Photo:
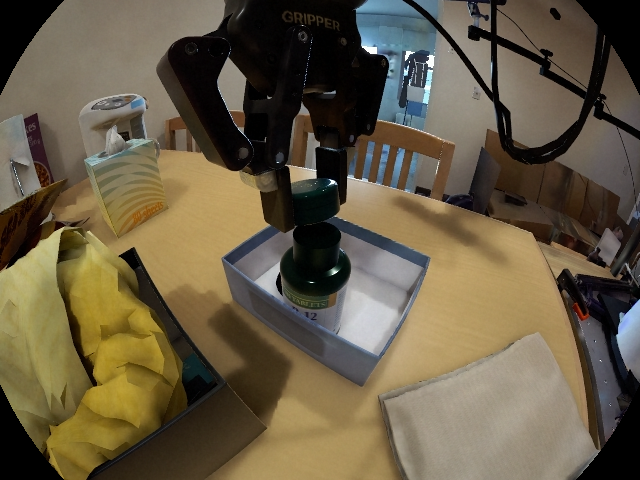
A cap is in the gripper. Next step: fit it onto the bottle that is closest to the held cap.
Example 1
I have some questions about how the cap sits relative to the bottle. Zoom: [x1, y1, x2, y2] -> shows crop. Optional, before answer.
[260, 160, 370, 270]
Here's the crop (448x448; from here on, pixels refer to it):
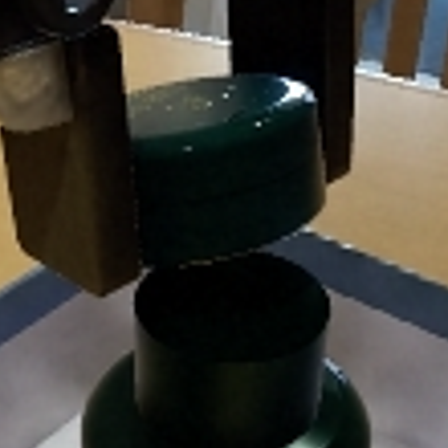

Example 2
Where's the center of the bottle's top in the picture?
(232, 300)

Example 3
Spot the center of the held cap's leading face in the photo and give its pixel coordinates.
(200, 216)

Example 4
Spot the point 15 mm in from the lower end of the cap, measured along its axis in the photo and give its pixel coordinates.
(184, 123)

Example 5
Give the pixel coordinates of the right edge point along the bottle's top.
(331, 304)

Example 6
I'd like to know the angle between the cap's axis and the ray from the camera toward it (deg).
70°

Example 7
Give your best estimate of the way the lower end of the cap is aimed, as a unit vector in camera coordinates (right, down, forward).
[0.15, 0.88, 0.44]

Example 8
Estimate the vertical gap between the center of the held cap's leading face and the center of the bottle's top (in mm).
11.9 mm

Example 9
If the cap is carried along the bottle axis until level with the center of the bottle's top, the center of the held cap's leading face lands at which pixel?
(199, 279)

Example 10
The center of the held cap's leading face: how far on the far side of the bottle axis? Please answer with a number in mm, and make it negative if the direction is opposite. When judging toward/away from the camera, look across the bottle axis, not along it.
+5.6

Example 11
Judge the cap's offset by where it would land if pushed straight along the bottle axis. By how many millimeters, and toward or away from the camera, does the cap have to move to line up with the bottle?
5.6 mm toward the camera.

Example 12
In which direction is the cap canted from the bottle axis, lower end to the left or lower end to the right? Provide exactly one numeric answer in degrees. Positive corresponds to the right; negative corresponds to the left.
+11

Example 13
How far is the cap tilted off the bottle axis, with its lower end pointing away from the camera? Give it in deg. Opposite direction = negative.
-10

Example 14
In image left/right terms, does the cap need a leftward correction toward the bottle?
No

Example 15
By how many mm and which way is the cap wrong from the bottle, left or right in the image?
5.5 mm left
